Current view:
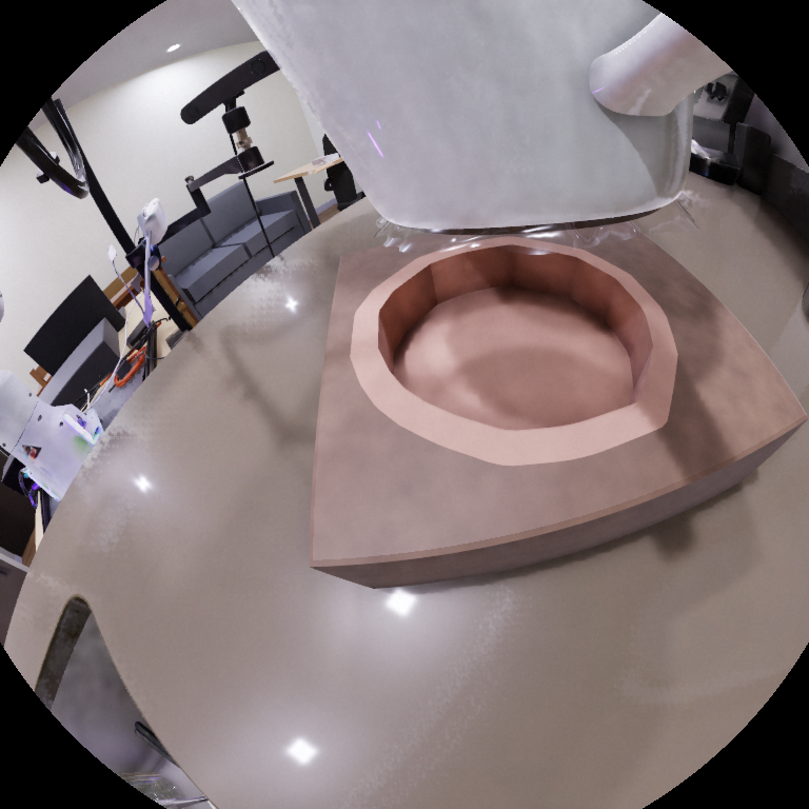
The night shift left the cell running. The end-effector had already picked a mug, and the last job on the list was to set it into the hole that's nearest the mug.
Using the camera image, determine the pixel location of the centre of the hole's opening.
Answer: (518, 308)
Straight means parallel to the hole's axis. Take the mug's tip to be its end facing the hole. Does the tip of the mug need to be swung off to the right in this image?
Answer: No.
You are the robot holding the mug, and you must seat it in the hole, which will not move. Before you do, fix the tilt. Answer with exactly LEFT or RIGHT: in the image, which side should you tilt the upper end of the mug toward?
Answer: RIGHT
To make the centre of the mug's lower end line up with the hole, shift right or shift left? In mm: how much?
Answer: left, 4 mm
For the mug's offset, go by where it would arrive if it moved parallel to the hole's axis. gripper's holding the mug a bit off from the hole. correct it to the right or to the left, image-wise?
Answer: to the left
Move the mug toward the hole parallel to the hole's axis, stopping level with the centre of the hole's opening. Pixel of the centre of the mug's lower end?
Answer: (531, 294)
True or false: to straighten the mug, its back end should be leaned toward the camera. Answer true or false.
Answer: true
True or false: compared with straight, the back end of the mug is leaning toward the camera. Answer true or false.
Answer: false
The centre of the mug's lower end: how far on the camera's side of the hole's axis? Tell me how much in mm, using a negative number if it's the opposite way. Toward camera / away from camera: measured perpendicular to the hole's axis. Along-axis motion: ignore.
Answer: -7
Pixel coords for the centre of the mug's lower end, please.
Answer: (531, 187)
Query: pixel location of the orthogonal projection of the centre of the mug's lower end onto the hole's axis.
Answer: (516, 195)
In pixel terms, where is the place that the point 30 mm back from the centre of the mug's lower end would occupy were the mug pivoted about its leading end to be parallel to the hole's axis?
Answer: (519, 69)
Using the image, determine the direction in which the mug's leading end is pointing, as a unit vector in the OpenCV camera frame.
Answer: [0.33, 0.63, 0.71]
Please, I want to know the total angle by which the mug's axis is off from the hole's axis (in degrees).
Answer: 7.9 degrees
